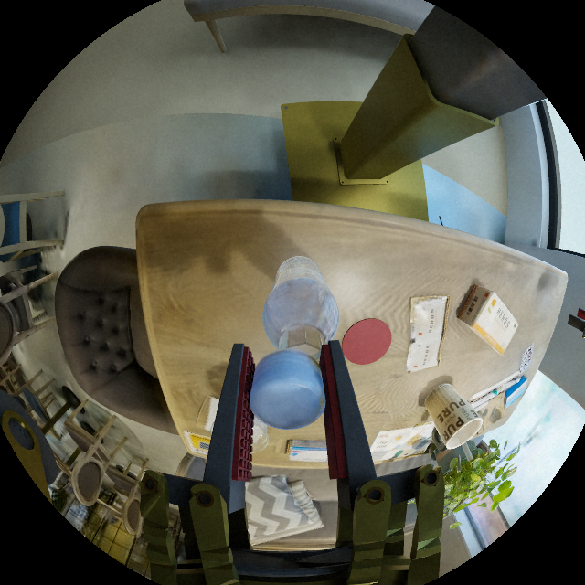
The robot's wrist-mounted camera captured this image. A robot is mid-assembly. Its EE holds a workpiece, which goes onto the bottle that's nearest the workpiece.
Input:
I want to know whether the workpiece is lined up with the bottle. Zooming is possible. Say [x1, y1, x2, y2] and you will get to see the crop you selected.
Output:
[210, 270, 360, 420]
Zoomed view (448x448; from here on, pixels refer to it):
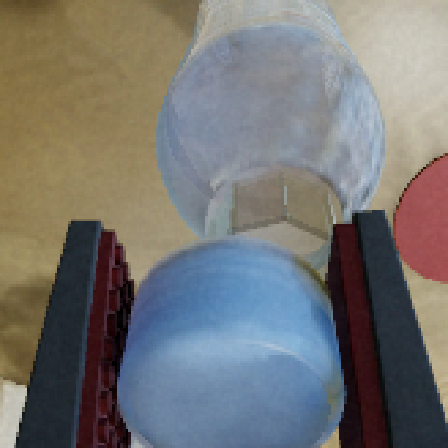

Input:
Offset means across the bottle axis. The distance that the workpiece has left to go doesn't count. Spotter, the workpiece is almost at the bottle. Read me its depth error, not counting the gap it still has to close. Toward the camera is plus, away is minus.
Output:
+2.5 mm

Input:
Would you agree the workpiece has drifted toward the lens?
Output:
Yes

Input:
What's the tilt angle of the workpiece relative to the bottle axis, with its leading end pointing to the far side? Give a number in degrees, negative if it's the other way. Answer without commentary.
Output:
0

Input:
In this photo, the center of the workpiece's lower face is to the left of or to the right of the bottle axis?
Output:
Left

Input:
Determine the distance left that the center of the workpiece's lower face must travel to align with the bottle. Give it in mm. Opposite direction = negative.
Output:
-7.5
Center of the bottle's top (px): (276, 277)
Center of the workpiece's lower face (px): (232, 315)
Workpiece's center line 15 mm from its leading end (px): (231, 378)
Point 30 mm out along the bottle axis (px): (282, 393)
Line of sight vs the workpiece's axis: 38 deg
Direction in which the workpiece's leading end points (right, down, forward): [0.00, -0.28, 0.96]
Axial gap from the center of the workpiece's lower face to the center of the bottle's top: 14.4 mm
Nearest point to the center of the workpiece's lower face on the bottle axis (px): (279, 327)
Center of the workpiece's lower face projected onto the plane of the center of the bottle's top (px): (234, 266)
